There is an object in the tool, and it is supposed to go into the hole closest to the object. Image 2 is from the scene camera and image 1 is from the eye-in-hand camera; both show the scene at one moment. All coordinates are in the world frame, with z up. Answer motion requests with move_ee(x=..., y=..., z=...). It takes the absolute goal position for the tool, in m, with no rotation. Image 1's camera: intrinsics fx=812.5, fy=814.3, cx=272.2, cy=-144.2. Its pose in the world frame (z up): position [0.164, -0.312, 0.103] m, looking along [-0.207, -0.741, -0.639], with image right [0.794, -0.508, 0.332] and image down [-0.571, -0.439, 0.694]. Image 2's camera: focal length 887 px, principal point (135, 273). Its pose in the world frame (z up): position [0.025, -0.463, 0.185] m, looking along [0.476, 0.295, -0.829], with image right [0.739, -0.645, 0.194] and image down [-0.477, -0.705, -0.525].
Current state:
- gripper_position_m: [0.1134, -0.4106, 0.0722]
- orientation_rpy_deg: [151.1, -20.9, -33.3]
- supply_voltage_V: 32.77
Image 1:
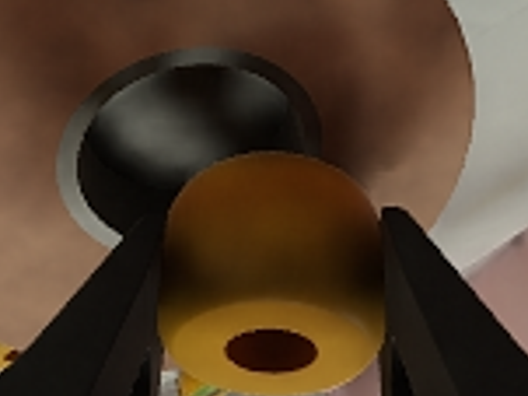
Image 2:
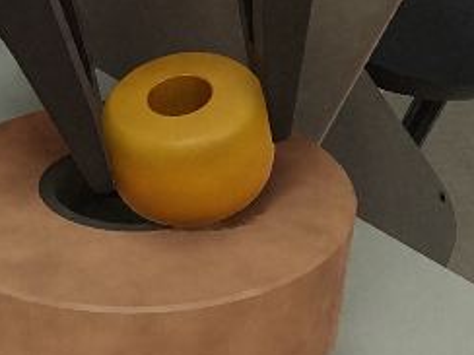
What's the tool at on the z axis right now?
0.0722
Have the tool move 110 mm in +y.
move_ee(x=0.1134, y=-0.3006, z=0.0722)
